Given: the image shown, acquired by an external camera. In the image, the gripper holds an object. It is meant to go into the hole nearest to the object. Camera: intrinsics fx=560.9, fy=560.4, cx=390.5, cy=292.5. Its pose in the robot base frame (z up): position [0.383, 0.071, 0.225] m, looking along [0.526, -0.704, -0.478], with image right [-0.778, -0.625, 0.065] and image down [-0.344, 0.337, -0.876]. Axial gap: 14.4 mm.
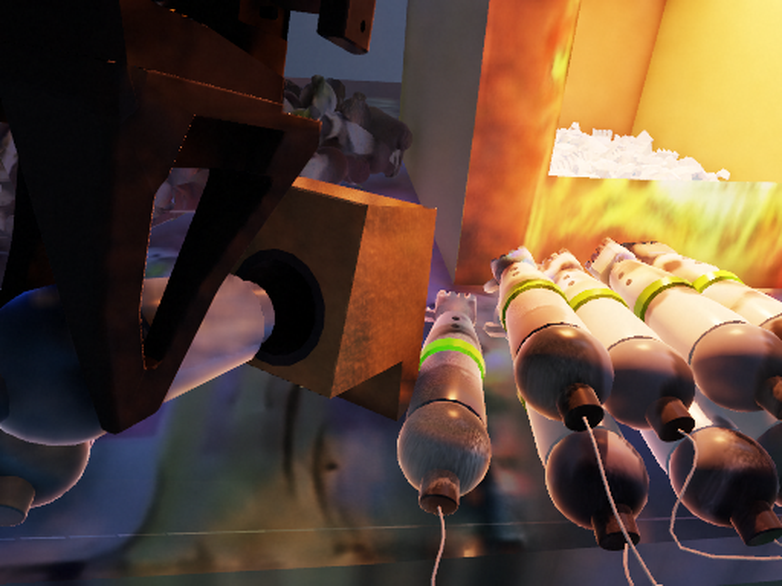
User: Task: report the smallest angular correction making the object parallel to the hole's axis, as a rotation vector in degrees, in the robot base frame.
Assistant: [3, 0, 0]
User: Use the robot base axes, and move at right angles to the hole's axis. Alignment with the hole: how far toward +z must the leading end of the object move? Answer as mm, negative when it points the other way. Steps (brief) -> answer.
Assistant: Move toward the bottom of the picture ≈ 0.2 mm, along [-0.49, 0.18, -0.85]
Move further from the camera ≈ 0.3 mm, along [0.85, 0.29, -0.43]
z: 0.2 × -0.85 + 0.3 × -0.43 = -0.3 mm
Answer: -0.3
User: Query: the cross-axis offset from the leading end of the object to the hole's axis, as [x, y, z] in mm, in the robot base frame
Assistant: [0.2, 0.1, -0.3]
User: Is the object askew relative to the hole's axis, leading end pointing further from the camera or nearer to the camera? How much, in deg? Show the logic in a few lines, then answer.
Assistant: Leading end at (248, 313)
50 mm back along its center line: (114, 350)
If it were straight, that would be at (116, 342)
The difference has a component of 3.6 px further from the camera
At about 2.66 px/mm, that's 3.6 / 2.66 = 1.4 mm
Its rear end leans asin(1.4 / 50) = 2° that way, so its leading end points nearer to the camera
Answer: nearer, 2°
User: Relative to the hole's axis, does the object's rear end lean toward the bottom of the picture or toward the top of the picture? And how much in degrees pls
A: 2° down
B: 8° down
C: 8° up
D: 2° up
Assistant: A
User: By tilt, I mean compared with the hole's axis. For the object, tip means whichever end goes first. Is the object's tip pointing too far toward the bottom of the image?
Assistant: No
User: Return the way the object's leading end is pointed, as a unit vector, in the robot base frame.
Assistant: [0.17, -0.95, -0.26]
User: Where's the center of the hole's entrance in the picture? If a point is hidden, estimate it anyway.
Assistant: (274, 308)
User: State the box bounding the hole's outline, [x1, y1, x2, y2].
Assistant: [237, 259, 315, 355]
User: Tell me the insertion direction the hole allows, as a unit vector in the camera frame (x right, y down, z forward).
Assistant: [0.43, -0.11, 0.89]
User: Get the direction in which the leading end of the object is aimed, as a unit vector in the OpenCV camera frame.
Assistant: [0.45, -0.15, 0.88]
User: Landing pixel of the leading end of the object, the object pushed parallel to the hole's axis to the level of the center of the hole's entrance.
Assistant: (275, 307)
